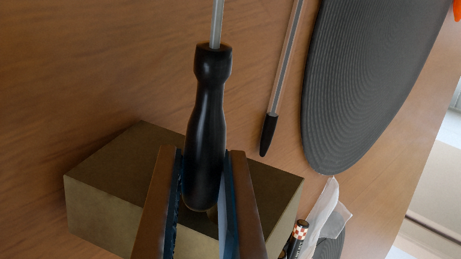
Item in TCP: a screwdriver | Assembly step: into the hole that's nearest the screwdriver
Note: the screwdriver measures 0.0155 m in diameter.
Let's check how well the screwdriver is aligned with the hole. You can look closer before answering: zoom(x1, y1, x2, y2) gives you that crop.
zoom(120, 39, 340, 259)
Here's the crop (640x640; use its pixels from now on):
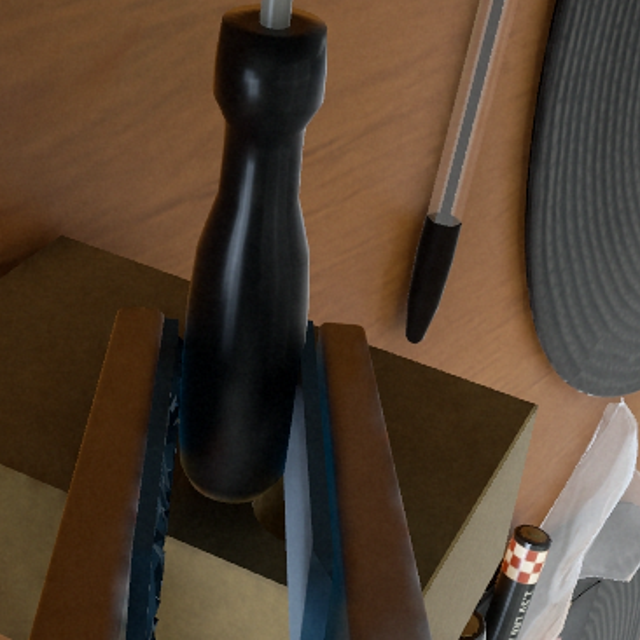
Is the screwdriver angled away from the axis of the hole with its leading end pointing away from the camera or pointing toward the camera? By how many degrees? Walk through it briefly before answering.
If it were straight, the screwdriver would be seen about 50° from end-on
It's seen about 50° from end-on
Its back end leans 50 - 50 = 0°
Final answer: 0 degrees
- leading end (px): [231, 481]
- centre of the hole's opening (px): [311, 506]
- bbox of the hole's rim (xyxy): [253, 468, 370, 548]
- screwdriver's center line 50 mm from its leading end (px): [262, 150]
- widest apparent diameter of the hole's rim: 118 px
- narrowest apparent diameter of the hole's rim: 79 px
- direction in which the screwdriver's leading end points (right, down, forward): [-0.11, 0.86, 0.50]
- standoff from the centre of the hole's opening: 2.8 mm
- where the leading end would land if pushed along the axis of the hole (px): [229, 496]
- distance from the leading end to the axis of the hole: 11.3 mm
